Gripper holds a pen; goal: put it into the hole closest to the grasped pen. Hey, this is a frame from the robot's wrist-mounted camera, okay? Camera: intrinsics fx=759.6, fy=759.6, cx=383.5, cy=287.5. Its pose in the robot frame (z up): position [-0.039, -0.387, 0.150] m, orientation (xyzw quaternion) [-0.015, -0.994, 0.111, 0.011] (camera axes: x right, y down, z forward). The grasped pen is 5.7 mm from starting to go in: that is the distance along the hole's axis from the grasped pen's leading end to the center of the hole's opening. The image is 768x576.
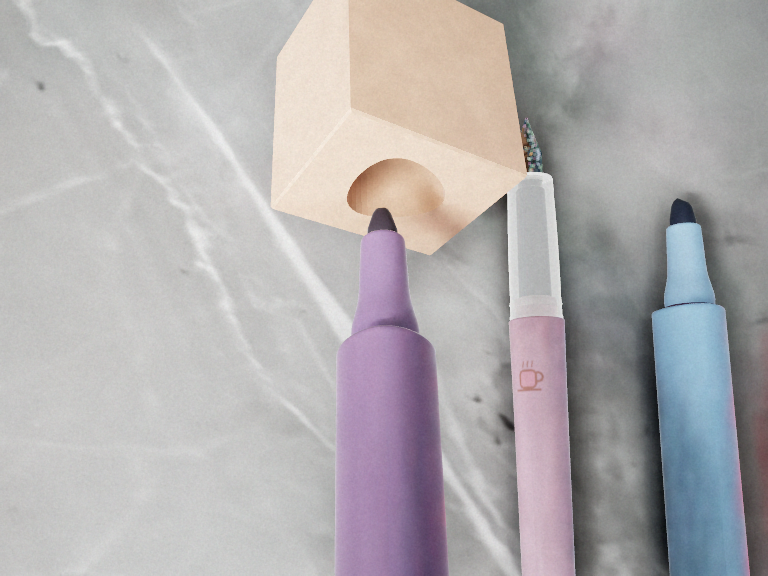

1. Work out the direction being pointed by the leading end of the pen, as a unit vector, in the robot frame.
[-0.01, -0.96, -0.27]
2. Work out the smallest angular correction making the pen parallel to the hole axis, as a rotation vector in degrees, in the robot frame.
[0, 0, 1]
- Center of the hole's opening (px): (395, 191)
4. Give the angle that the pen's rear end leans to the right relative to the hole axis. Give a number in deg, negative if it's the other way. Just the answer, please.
-0.8
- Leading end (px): (382, 206)
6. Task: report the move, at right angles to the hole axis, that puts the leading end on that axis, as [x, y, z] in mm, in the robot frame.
[-2.6, 1.0, -3.5]
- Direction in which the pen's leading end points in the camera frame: [-0.02, -0.88, 0.48]
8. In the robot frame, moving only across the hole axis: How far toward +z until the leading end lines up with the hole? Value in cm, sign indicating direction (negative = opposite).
-0.4
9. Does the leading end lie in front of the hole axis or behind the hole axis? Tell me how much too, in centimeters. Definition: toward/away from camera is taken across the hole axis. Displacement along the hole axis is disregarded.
In front, 0.4 cm
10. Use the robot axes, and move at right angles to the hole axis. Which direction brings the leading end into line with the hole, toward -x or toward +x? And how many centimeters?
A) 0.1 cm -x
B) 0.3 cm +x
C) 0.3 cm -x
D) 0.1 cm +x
C
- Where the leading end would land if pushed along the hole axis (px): (381, 179)
